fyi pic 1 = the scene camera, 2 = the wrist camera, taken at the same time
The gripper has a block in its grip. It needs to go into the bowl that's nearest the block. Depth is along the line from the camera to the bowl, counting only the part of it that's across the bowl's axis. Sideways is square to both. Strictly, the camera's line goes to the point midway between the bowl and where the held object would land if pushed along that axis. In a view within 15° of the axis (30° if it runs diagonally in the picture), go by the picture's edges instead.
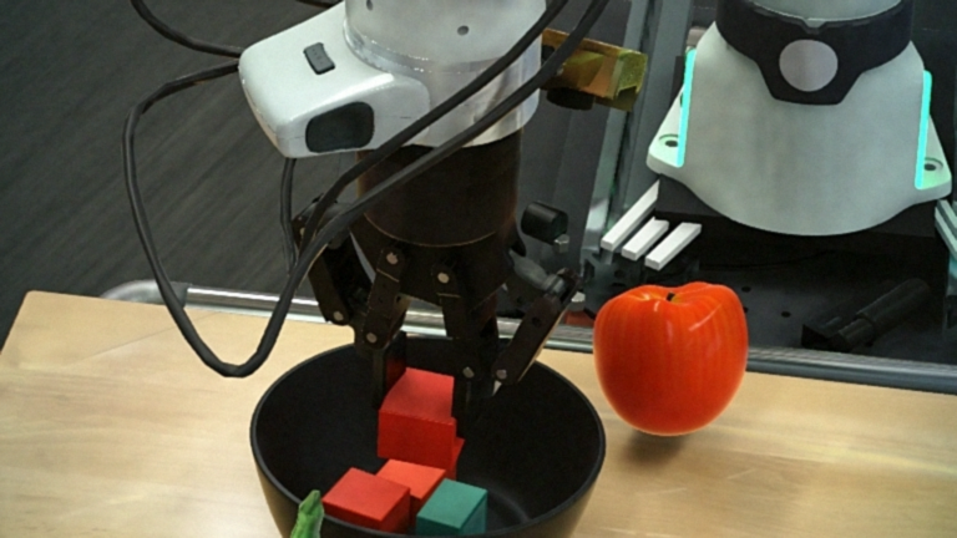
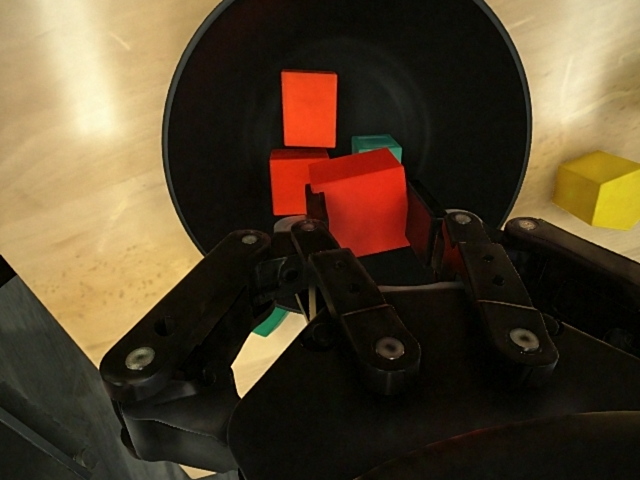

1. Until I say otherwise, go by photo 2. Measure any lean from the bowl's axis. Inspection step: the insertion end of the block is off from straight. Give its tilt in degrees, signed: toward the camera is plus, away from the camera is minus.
3°

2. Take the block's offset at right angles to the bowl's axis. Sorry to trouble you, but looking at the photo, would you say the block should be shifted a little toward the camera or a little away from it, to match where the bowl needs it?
toward

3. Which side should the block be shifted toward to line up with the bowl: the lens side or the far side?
the lens side

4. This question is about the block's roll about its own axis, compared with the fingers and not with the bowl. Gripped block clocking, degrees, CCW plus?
+12°

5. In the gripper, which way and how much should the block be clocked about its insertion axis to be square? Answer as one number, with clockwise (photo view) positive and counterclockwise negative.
12°
